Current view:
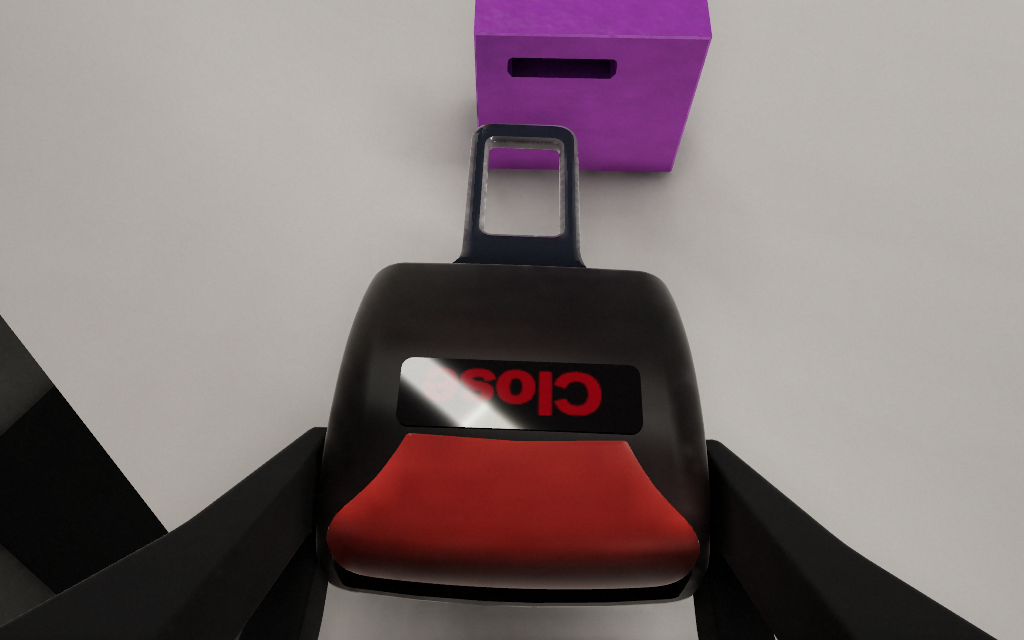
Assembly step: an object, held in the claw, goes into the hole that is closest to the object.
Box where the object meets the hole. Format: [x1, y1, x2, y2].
[170, 0, 790, 620]
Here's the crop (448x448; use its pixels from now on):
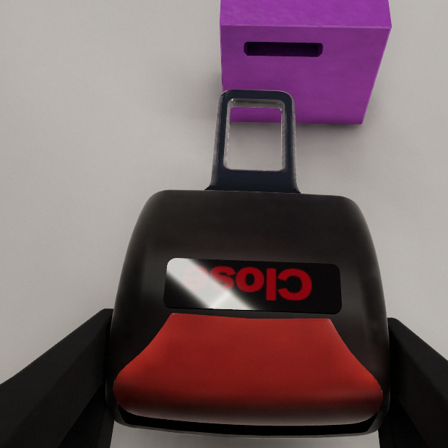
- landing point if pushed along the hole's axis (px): [256, 37]
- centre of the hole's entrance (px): [283, 49]
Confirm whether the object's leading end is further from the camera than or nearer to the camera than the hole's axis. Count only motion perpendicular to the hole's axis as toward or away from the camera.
nearer
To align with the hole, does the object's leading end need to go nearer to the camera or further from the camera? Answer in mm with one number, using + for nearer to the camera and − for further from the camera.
-4.6
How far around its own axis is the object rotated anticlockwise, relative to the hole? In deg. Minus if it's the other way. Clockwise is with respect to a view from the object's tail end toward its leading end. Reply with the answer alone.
0
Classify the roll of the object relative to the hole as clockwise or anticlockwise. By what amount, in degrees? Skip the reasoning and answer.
0°
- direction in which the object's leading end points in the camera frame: [0.03, -0.81, 0.58]
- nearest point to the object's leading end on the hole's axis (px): [284, 103]
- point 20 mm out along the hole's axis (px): [284, 105]
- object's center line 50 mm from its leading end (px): [251, 250]
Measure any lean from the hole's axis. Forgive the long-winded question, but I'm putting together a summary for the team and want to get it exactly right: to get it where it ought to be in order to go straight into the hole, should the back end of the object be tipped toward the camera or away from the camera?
Away
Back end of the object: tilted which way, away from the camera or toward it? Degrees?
Toward the camera, 9°
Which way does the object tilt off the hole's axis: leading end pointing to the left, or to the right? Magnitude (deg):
right, 1°
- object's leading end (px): [256, 92]
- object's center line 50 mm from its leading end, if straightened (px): [255, 266]
